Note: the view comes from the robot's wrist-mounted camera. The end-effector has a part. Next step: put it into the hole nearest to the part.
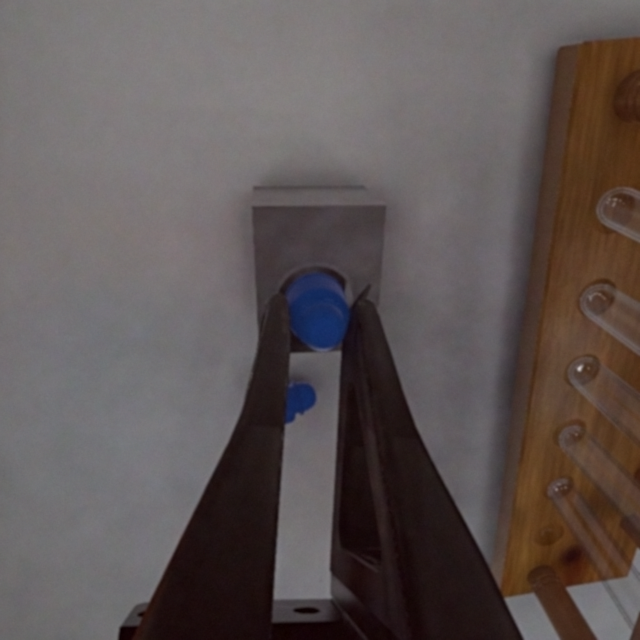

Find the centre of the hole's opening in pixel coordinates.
(315, 302)
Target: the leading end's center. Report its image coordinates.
(315, 302)
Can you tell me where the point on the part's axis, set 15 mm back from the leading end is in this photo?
(322, 326)
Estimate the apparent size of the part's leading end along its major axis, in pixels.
61
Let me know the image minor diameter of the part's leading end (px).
56
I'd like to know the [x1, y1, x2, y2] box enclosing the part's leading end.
[284, 273, 345, 330]
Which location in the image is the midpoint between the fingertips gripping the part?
(319, 305)
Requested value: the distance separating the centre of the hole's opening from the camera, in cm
12.7 cm
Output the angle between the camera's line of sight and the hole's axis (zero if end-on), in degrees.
24
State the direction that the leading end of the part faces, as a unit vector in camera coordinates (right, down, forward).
[-0.12, -0.41, 0.90]
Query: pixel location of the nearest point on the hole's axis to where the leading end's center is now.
(316, 308)
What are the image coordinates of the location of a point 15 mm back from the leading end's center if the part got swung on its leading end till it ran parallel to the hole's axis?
(321, 327)
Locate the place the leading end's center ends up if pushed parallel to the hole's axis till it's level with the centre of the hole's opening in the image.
(313, 296)
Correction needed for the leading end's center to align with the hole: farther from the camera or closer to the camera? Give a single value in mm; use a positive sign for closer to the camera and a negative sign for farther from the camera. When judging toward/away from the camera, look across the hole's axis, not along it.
-1.9
